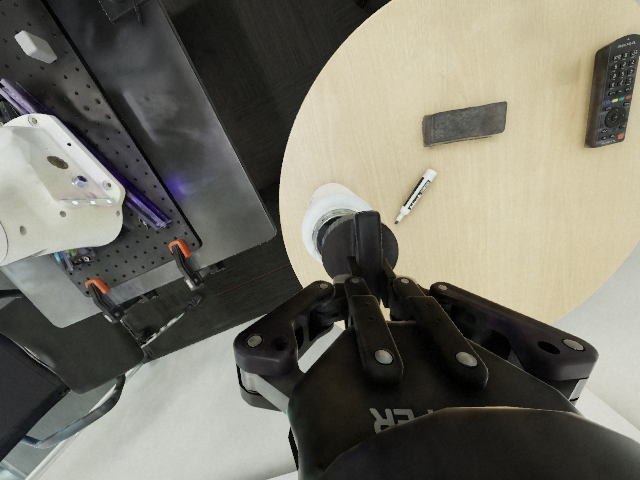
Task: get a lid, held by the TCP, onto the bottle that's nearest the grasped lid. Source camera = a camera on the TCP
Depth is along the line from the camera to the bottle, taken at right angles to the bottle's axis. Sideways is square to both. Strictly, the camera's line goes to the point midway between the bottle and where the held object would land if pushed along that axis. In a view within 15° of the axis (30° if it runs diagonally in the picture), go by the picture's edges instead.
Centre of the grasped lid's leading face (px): x=356, y=246
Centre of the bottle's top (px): x=342, y=242
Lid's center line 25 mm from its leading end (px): x=360, y=257
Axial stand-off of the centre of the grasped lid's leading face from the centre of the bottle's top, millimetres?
Can't tell exactly at this size: roughly 0 to 21 mm. A closer look would settle it.
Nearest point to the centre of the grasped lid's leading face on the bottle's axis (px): x=343, y=246
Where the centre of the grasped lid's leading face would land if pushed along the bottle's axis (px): x=354, y=242
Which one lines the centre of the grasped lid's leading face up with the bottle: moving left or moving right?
Left
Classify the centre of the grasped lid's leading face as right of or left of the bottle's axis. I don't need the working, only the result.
Right
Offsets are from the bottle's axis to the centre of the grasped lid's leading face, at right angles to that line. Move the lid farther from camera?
No
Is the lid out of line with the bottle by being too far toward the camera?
No
